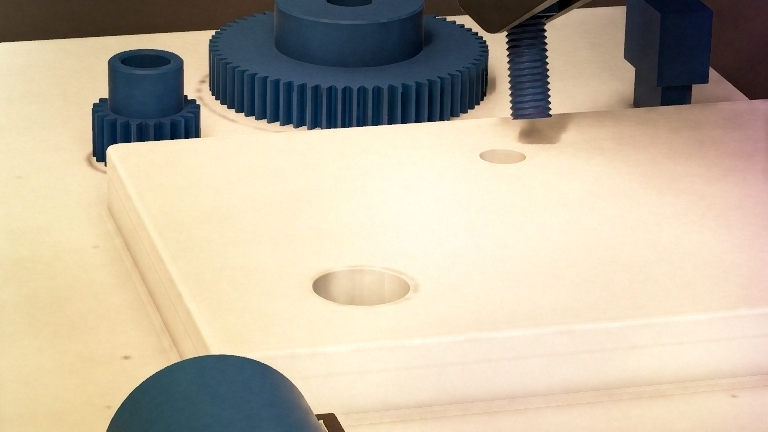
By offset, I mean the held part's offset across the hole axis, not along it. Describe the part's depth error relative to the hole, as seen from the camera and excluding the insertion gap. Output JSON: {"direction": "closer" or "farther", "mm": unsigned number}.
{"direction": "farther", "mm": 6.3}
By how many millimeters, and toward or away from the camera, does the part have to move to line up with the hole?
6.3 mm toward the camera.
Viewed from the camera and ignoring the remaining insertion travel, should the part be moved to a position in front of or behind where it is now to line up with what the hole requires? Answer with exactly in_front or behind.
in_front
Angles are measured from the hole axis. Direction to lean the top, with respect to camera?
Toward the camera.
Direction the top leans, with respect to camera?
Away from the camera.
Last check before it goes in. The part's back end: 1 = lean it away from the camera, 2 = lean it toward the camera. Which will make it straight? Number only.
2
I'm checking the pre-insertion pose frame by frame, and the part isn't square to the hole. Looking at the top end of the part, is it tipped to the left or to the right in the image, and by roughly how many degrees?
To the left, about 6°
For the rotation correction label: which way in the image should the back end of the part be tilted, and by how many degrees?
Right, 6°
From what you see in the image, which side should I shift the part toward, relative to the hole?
The left
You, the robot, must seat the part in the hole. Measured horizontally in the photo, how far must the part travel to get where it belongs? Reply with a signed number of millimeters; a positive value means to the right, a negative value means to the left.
-5.3 mm
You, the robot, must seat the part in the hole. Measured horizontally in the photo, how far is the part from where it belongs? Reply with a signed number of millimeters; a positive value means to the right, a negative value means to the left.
+5.3 mm
